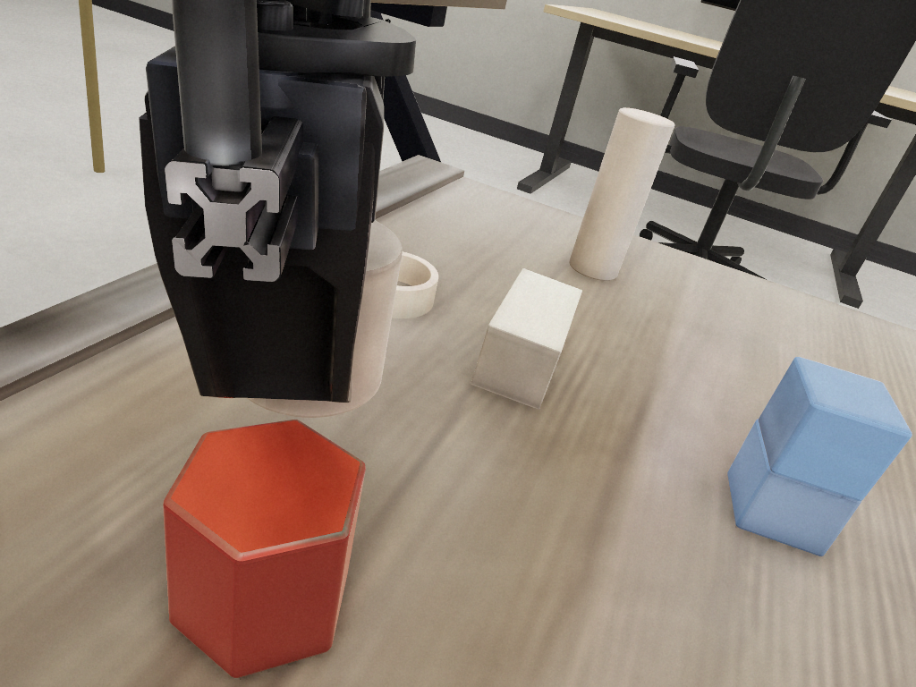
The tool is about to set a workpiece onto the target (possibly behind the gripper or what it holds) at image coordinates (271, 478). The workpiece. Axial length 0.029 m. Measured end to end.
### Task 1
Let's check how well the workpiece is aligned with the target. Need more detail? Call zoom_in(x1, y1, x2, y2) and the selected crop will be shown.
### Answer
zoom_in(90, 227, 550, 687)
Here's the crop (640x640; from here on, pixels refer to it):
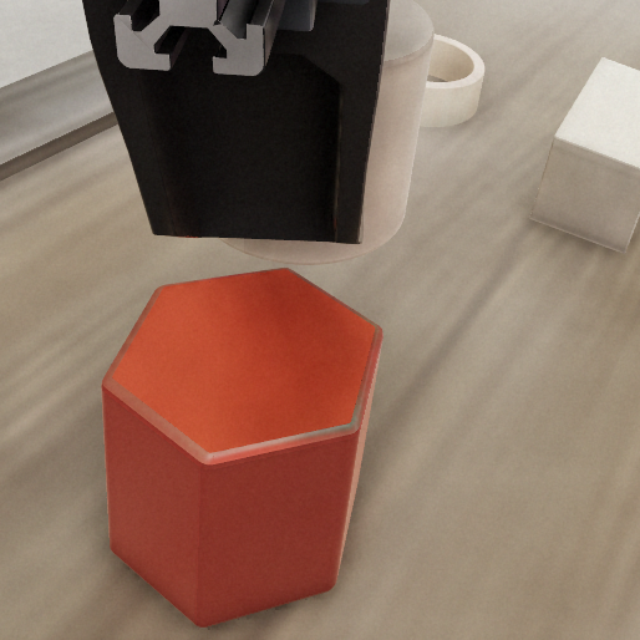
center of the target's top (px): (252, 349)
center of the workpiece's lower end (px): (302, 202)
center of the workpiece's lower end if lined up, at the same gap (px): (263, 208)
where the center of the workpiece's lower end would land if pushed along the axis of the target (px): (287, 341)

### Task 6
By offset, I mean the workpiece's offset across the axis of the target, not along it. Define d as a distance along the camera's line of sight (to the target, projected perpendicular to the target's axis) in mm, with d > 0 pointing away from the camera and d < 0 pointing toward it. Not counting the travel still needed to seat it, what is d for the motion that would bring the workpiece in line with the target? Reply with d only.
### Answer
-2

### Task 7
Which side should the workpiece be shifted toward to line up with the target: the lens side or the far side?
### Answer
the lens side

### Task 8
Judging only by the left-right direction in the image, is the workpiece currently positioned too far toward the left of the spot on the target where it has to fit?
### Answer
No
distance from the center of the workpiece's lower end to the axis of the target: 6 mm
